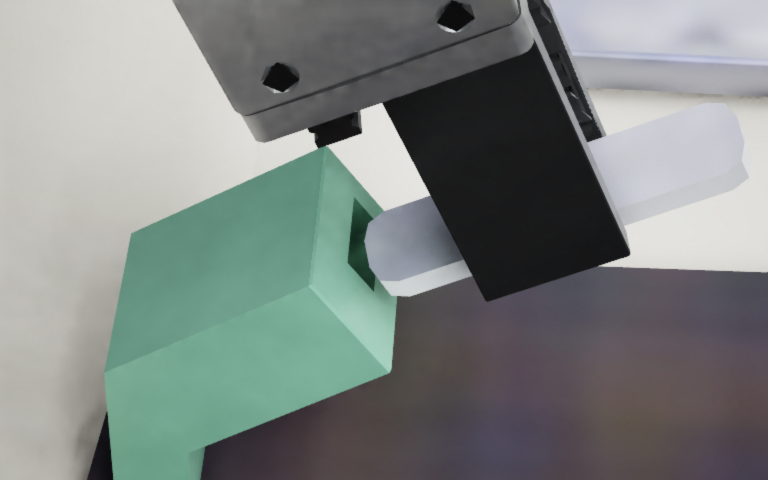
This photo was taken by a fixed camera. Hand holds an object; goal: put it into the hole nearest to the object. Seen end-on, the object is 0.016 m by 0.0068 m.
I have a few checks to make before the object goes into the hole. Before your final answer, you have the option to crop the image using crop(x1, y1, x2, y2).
crop(260, 170, 530, 440)
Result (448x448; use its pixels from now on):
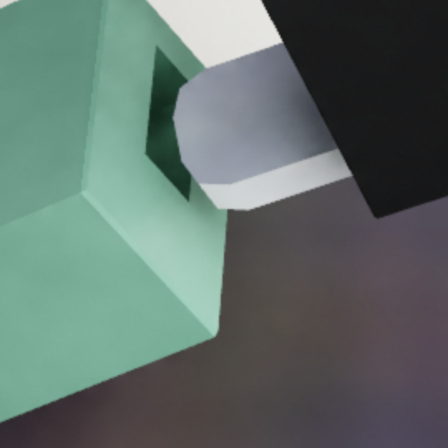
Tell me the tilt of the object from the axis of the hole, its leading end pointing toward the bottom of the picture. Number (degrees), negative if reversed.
-4
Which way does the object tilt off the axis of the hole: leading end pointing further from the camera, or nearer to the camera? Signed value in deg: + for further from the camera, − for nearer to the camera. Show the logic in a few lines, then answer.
If it were straight, the object would be seen about 65° from end-on
It's seen about 78° from end-on
Its back end leans 78 - 65 = 13° further from the camera, so its leading end points nearer to the camera
Final answer: -13
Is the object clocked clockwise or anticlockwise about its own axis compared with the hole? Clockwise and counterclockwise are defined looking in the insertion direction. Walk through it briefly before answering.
Across its leading end, its midline runs from (178, 104) to (196, 200)
Matched to the hole, that would run from (184, 115) to (190, 189)
So it's rolled about 19° anticlockwise
Final answer: anticlockwise
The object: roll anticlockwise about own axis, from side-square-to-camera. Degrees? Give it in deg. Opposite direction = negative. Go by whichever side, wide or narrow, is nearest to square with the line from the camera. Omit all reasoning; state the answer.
-31
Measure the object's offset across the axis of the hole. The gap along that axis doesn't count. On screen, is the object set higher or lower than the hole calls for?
lower
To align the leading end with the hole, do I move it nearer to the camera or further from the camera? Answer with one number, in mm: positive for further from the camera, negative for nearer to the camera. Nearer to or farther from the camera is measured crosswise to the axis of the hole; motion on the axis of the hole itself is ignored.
5.4
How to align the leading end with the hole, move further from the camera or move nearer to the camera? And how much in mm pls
5.4 mm further
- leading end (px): (187, 152)
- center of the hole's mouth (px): (172, 122)
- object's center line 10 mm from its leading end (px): (267, 125)
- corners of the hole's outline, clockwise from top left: (156, 44), (198, 92), (189, 202), (145, 153)
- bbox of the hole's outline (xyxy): [145, 44, 198, 202]
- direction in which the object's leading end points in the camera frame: [-0.93, 0.31, 0.21]
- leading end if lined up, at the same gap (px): (192, 114)
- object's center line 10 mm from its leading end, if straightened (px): (259, 121)
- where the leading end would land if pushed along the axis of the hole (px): (167, 160)
